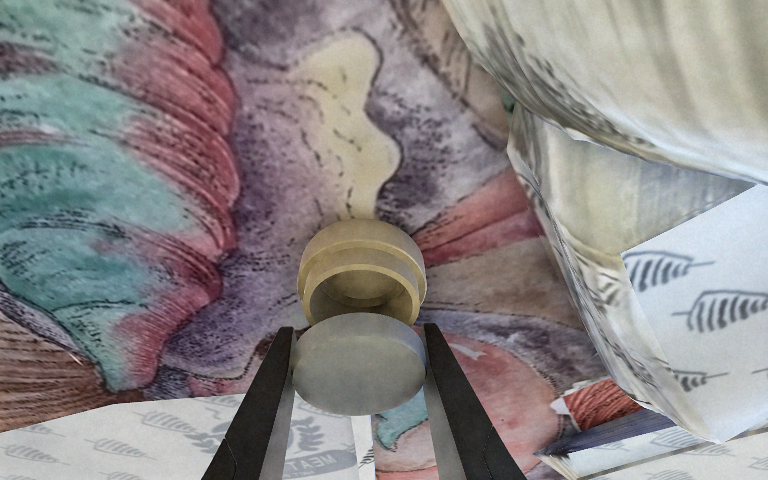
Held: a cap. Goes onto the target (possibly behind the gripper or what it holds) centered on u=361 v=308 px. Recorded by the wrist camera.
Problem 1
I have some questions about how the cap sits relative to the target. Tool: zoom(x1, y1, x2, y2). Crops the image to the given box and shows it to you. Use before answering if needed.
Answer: zoom(260, 230, 480, 450)
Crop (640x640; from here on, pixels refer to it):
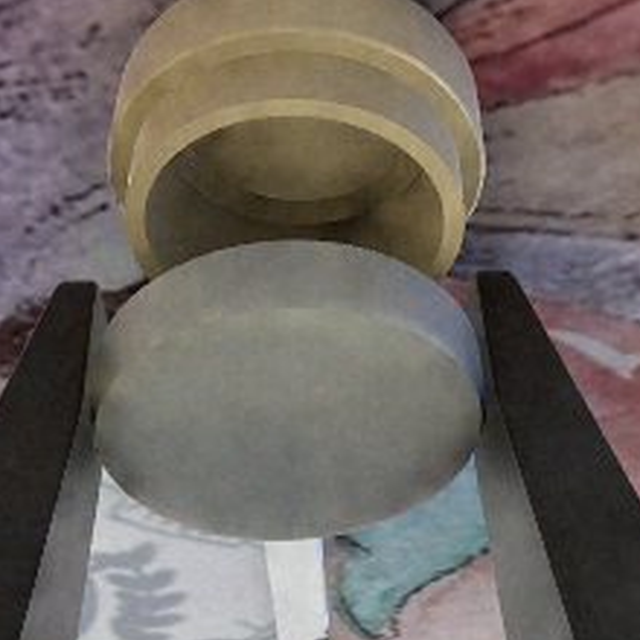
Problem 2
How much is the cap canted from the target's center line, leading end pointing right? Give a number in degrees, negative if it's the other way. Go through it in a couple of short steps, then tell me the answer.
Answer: Leading end at [289, 368]
10 mm back along its center line: [290, 452]
If it were straight, that would be at [285, 453]
The difference has a component of 5.3 px right
At about 10.27 px/mm, that's 5.3 / 10.27 = 0.5 mm
Its rear end leans asin(0.5 / 10) = 3° that way, so its leading end points left
Final answer: -3
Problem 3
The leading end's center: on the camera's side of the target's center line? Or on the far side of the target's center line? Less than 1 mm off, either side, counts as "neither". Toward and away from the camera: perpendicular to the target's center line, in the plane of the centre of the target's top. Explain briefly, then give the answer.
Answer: Leading end at [289, 368], target at [294, 227]
Gap along the axis ≈ 4.4 mm
Pushed straight on, it lands at [290, 334]
Its miss has a component of 106.2 px away from the camera
Scale that way ≈ 6.49 px/mm
Offset = 106.2 / 6.49 = 16.4 mm
Final answer: far side
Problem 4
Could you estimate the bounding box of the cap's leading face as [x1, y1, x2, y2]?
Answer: [97, 236, 477, 477]
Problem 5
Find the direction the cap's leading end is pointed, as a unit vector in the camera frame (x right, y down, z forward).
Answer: [-0.06, -0.61, 0.79]
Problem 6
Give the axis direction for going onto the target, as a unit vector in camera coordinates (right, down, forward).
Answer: [-0.01, -0.61, 0.79]
